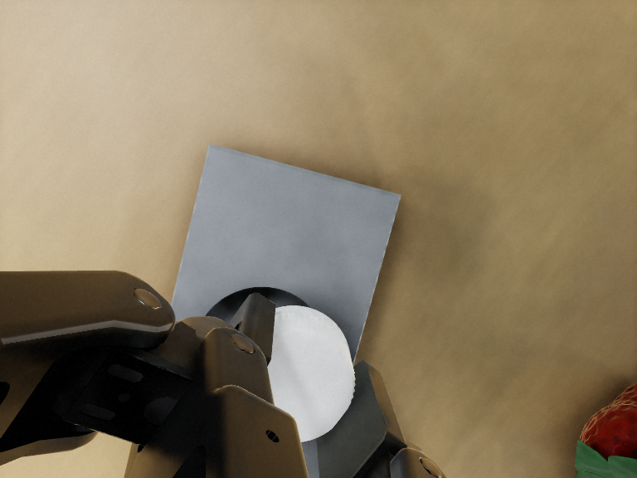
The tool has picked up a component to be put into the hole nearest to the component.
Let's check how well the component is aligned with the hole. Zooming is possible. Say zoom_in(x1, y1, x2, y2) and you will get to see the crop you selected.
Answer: zoom_in(100, 128, 450, 478)
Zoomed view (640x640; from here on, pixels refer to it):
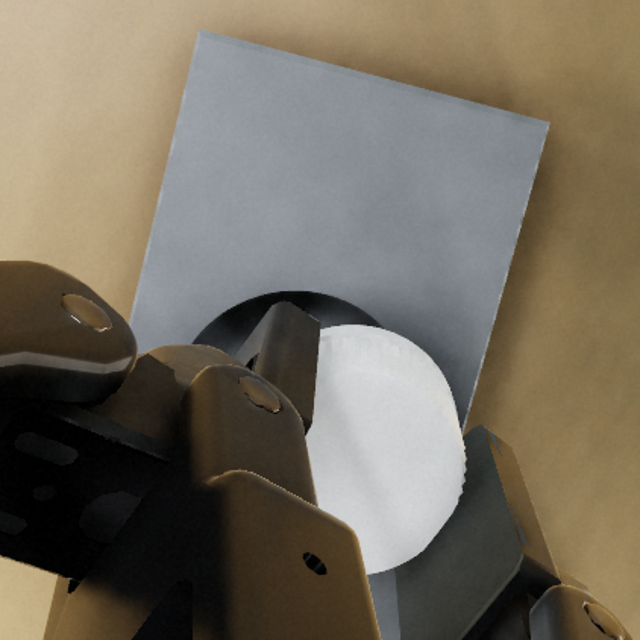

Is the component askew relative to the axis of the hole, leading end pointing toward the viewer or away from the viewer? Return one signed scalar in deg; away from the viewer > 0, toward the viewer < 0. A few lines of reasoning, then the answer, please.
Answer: Leading end at [351, 425]
10 mm back along its center line: [352, 453]
If it were straight, that would be at [356, 451]
The difference has a component of 2.4 px away from the viewer
At about 6.84 px/mm, that's 2.4 / 6.84 = 0.4 mm
Its rear end leans asin(0.4 / 10) = 2° that way, so its leading end points toward the viewer
=> -2

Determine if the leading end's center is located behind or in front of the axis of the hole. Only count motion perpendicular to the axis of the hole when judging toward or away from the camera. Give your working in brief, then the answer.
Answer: Leading end at [351, 425], hole at [293, 409]
Gap along the axis ≈ 1.8 mm
Pushed straight in, it lands at [350, 420]
Its miss has a component of 18.3 px away from the viewer
Scale that way ≈ 6.38 px/mm
Offset = 18.3 / 6.38 = 2.9 mm
=> behind

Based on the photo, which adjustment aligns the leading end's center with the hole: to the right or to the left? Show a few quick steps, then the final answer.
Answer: Leading end at [351, 425], hole at [293, 409]
Gap along the axis ≈ 1.8 mm
Pushed straight in, it lands at [350, 420]
Its miss has a component of 55.5 px to the right
Scale that way ≈ 6.69 px/mm
Offset = 55.5 / 6.69 = 8.3 mm
=> left
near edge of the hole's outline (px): [280, 291]
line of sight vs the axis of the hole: 20 degrees
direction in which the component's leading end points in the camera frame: [-0.06, -0.18, 0.98]
